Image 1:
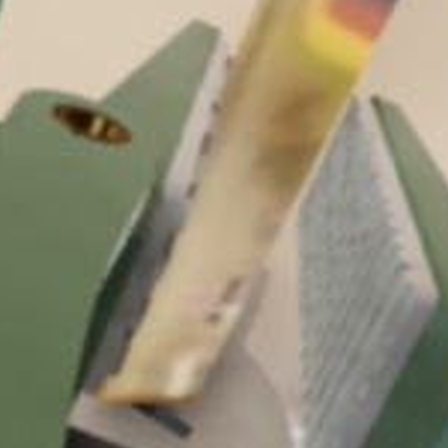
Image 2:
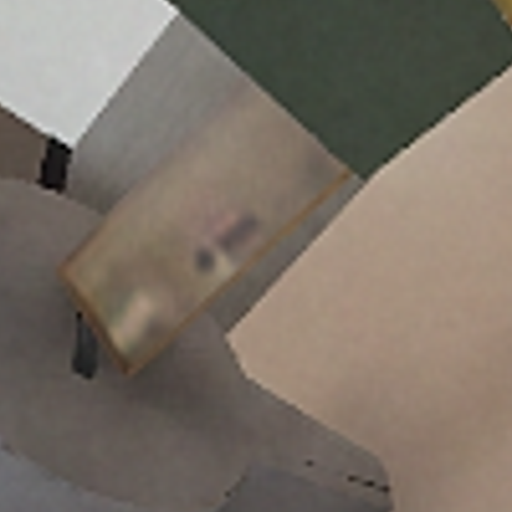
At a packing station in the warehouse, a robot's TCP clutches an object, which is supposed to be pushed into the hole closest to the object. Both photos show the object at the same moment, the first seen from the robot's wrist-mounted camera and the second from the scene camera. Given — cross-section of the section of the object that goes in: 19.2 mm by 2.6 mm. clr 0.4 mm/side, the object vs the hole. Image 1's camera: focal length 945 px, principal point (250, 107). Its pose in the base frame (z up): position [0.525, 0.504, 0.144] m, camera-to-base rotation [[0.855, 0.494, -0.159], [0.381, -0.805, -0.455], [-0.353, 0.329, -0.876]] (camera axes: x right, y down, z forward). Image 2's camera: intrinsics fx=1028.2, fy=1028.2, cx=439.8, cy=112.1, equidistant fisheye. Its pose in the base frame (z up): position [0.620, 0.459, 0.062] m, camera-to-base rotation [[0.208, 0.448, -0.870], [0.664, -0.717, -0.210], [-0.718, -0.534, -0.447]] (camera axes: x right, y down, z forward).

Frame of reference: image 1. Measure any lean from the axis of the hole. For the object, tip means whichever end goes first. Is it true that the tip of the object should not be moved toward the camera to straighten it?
Yes
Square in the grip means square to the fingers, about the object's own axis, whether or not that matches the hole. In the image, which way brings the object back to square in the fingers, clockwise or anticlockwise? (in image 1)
clockwise
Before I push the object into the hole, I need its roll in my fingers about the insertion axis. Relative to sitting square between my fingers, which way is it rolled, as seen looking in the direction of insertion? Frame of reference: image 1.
Counterclockwise
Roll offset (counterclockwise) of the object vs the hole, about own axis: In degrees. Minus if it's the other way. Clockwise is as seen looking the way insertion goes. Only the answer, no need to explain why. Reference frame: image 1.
41
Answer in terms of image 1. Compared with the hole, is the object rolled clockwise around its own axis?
No
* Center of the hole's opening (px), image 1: (141, 403)
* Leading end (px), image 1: (141, 400)
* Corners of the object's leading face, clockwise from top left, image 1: (90, 392), (187, 397), (191, 407), (93, 403)
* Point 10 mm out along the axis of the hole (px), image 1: (160, 365)
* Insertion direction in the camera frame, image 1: [-0.38, 0.80, 0.46]
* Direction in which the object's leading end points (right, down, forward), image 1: [-0.38, 0.85, 0.36]
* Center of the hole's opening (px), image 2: (88, 328)
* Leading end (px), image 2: (90, 324)
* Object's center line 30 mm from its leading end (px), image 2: (235, 180)
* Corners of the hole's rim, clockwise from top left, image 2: (83, 280), (102, 291), (94, 382), (72, 370)
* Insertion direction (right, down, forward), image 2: [-0.66, 0.72, 0.21]
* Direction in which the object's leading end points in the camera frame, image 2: [-0.72, 0.68, 0.14]
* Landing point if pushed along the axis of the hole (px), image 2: (88, 327)
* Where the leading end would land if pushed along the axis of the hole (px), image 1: (140, 402)
